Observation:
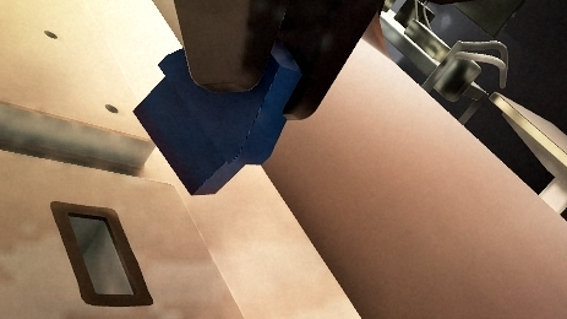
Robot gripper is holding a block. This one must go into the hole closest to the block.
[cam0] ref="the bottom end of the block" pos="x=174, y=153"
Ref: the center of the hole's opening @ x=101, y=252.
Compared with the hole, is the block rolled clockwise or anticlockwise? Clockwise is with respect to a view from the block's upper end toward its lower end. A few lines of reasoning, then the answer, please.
Across its lower end, its midline runs from x=146, y=112 to x=203, y=195
Matched to the hole, that would run from x=160, y=116 to x=189, y=193
So it's rolled about 20° anticlockwise
=> Anticlockwise
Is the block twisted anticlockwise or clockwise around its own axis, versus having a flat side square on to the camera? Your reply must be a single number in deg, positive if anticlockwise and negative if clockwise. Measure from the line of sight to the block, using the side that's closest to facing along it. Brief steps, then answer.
Across its lower end, its midline runs from x=146, y=112 to x=203, y=195
Square to the camera, that would run from x=130, y=115 to x=215, y=189
So it's rolled about 28° clockwise
=> -28
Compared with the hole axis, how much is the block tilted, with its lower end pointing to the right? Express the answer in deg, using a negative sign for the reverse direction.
-9
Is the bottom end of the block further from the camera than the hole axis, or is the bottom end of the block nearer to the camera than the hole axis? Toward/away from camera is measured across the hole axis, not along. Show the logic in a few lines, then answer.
Lower end at x=174, y=153, hole at x=101, y=252
Gap along the axis ≈ 21.7 mm
Pushed straight in, it lands at x=113, y=243
Its miss has a component of 13.6 px further from the camera
Scale that way ≈ 3.54 px/mm
Offset = 13.6 / 3.54 = 3.8 mm
=> Further
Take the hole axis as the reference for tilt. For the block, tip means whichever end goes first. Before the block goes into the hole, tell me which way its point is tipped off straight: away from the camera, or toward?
Away
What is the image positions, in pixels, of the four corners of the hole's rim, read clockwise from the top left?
x=66, y=211, x=106, y=217, x=138, y=295, x=95, y=294
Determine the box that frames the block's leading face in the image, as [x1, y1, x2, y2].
[131, 110, 215, 195]
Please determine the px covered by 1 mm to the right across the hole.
6.1
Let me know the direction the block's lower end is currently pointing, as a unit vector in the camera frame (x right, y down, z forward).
[-0.73, 0.63, 0.26]
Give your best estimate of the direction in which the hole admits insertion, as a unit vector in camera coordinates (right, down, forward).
[-0.62, 0.74, 0.28]
